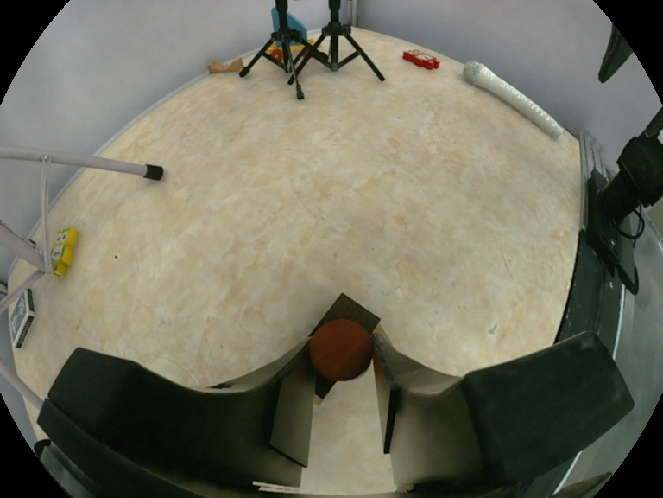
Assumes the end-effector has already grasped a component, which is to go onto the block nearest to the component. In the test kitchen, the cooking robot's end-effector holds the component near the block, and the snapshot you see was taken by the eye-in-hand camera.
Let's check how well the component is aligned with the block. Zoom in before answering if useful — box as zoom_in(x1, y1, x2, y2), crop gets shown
zoom_in(240, 280, 450, 490)
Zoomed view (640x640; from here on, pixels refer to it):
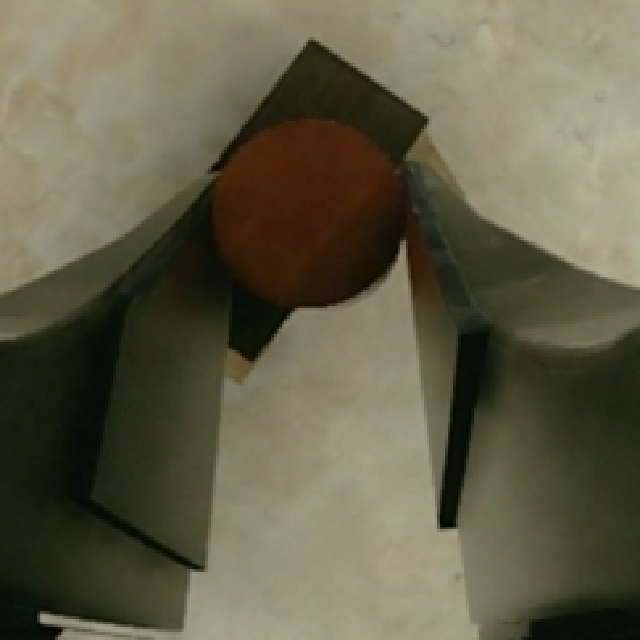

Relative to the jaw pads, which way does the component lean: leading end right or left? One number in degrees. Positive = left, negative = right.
0

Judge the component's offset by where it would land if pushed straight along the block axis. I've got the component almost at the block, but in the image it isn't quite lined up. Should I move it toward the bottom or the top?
top

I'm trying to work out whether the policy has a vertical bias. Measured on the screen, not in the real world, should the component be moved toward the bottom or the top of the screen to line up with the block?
Top

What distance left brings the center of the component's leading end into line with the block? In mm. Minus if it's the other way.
7

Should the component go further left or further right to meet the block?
left

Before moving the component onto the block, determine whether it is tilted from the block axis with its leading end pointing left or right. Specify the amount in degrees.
right, 7 deg

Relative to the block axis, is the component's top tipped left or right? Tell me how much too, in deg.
left, 7 deg

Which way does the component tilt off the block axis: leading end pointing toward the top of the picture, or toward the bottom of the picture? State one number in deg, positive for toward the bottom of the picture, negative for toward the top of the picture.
6

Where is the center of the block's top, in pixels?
(282, 198)

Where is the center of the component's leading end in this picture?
(322, 233)

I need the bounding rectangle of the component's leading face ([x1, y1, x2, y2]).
[244, 157, 402, 310]

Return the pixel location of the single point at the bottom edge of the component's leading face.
(322, 311)

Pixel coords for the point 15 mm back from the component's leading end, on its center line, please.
(315, 223)

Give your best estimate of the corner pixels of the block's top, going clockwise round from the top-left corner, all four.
(311, 34), (433, 118), (252, 365), (126, 271)

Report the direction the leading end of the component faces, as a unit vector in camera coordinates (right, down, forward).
[0.13, 0.52, 0.85]

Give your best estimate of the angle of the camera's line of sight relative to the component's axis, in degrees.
8 deg

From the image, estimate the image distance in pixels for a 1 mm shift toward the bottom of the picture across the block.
5.0

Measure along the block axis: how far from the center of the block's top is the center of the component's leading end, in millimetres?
Hard to tell from nearly end-on: probably 0 to 8 mm. A side view would help.

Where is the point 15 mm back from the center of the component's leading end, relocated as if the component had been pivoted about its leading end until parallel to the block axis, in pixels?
(326, 232)

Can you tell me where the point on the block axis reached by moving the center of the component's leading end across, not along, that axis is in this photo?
(282, 197)

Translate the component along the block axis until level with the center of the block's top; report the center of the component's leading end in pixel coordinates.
(321, 233)
